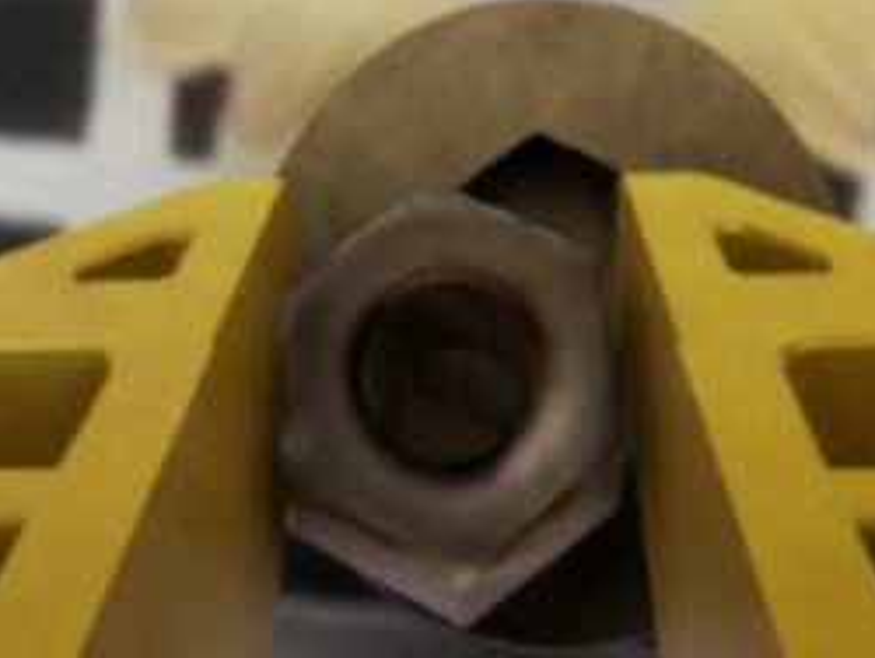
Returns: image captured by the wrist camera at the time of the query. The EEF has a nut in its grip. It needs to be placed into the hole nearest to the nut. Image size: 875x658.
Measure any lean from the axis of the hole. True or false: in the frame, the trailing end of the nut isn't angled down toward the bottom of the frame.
True

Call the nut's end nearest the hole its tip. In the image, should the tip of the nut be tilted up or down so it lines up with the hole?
up

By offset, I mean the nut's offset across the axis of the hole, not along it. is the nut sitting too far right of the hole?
no

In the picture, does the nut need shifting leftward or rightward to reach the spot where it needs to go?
It needs shifting rightward.

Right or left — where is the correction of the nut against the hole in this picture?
Right

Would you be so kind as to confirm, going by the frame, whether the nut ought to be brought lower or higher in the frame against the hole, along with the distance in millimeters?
Higher, 5.9 mm

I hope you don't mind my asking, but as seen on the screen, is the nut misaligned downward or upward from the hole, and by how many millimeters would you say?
Downward, 5.9 mm

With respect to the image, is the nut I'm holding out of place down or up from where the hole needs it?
down
